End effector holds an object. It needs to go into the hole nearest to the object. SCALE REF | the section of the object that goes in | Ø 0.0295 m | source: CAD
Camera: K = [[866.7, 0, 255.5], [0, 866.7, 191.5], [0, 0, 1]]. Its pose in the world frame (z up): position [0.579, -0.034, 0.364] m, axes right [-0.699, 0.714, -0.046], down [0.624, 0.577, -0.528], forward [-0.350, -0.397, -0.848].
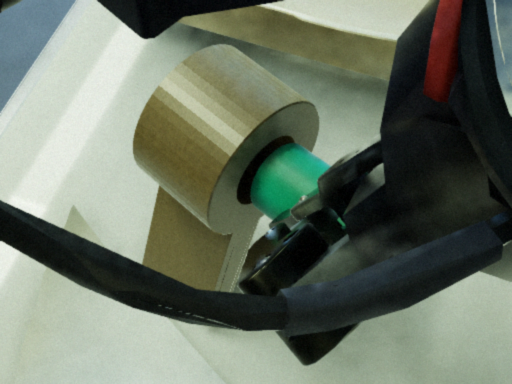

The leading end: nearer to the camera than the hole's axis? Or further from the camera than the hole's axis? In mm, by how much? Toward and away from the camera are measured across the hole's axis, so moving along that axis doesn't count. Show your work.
Leading end at [277, 176], hole at [266, 170]
Gap along the axis ≈ 6.9 mm
Pushed straight in, it lands at [264, 166]
Its miss has a component of 3.9 px nearer to the camera
Scale that way ≈ 1.05 px/mm
Offset = 3.9 / 1.05 = 3.7 mm
Answer: 3.7 mm nearer
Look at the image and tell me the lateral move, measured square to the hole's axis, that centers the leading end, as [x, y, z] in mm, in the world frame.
[-0.6, 0.0, -3.8]
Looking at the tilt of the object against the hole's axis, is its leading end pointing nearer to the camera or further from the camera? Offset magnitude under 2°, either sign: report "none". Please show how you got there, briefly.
If it were straight, the object would be seen about 67° from end-on
It's seen about 58° from end-on
Its back end leans 67 - 58 = 9° nearer to the camera, so its leading end points further from the camera
Answer: Further
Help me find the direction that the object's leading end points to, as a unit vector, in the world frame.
[-0.02, -0.99, -0.15]
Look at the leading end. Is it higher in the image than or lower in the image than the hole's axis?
Higher
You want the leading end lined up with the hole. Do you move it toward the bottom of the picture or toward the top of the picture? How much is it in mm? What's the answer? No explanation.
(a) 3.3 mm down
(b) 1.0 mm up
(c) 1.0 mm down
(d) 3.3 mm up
c
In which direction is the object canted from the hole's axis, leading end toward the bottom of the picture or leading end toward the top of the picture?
Down
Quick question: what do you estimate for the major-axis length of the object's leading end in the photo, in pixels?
77
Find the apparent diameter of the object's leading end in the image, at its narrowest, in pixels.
40
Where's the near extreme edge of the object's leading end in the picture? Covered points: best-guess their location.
[261, 163]
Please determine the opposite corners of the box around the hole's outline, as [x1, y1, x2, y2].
[236, 135, 294, 204]
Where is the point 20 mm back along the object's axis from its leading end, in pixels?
[315, 203]
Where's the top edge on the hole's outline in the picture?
[292, 137]
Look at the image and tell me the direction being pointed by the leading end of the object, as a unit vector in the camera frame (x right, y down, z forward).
[-0.68, -0.50, 0.53]
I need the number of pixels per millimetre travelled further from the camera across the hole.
1.0
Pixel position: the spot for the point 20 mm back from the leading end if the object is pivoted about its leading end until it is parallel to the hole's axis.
[316, 206]
